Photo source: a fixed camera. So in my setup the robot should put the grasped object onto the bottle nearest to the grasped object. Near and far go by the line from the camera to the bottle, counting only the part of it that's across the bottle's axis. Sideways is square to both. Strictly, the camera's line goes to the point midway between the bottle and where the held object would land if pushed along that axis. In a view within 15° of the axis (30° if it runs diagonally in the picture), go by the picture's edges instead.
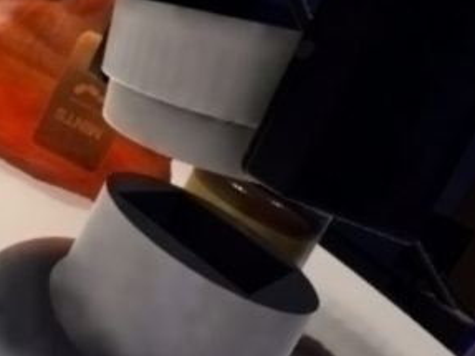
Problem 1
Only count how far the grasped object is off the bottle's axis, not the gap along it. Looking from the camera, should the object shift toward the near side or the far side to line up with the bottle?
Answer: Near side

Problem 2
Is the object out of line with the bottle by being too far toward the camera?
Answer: No

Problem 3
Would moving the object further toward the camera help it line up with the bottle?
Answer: Yes

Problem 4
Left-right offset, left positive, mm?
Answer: 4 mm

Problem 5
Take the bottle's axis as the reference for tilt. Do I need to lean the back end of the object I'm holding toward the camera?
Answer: No.

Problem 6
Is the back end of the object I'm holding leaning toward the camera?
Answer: Yes.

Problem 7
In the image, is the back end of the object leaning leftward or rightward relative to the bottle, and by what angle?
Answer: Leftward, 13°

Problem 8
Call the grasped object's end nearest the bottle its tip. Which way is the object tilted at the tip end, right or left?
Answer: Right
